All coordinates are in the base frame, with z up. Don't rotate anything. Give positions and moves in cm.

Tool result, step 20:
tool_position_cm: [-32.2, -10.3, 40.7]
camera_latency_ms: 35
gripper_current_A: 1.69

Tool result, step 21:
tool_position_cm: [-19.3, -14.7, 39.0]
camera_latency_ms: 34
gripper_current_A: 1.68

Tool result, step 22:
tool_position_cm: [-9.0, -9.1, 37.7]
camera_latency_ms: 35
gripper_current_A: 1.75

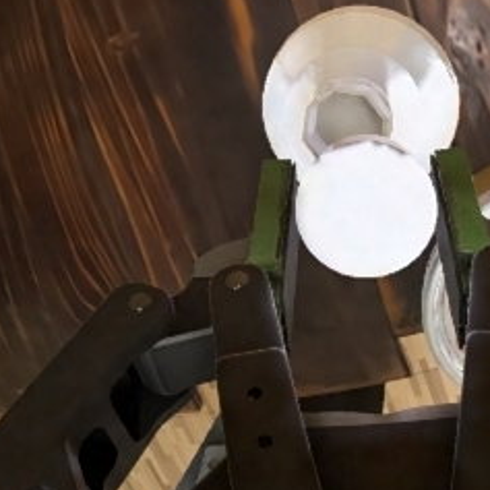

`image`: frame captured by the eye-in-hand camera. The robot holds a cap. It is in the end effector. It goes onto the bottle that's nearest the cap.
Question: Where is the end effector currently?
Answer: [-9.0, -9.1, 37.7]
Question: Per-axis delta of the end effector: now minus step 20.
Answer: [23.2, 1.2, -3.0]
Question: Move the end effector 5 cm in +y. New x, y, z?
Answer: [-9.0, -4.1, 37.7]
